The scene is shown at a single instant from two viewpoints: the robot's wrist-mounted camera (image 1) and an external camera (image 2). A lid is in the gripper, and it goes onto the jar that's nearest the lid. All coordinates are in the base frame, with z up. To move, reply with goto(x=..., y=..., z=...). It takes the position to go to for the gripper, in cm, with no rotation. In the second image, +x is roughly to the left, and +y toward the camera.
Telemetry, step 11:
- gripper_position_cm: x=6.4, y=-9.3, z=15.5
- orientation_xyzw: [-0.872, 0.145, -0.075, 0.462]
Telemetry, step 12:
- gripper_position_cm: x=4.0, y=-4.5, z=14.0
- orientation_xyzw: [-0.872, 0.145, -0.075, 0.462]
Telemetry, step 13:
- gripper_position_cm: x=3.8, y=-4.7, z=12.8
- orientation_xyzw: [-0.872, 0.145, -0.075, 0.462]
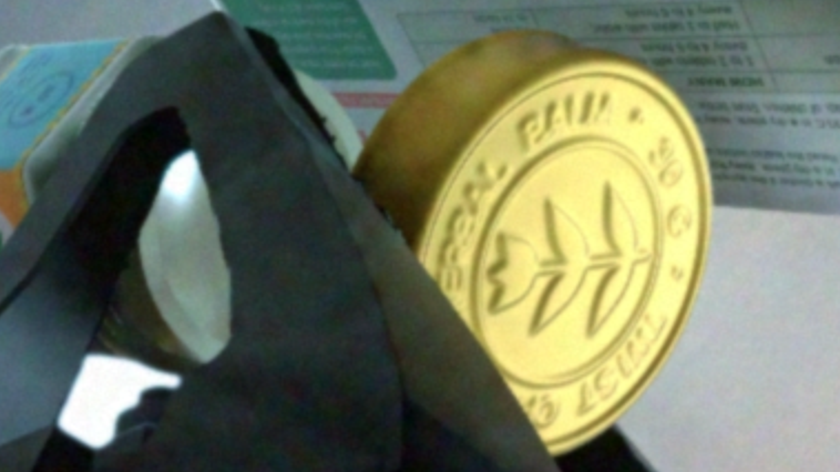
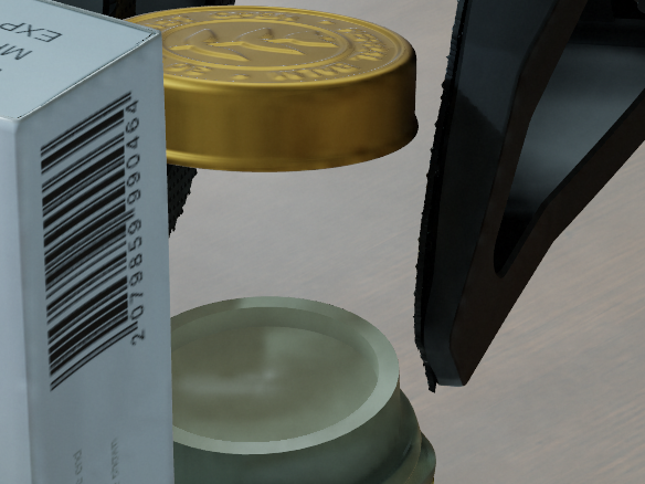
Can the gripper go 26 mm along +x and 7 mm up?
goto(x=6.4, y=-4.7, z=13.5)

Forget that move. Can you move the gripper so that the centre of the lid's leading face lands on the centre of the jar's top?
goto(x=3.9, y=-4.7, z=9.2)

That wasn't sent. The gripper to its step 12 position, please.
goto(x=4.0, y=-4.5, z=14.0)

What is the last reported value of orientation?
[-0.872, 0.145, -0.075, 0.462]
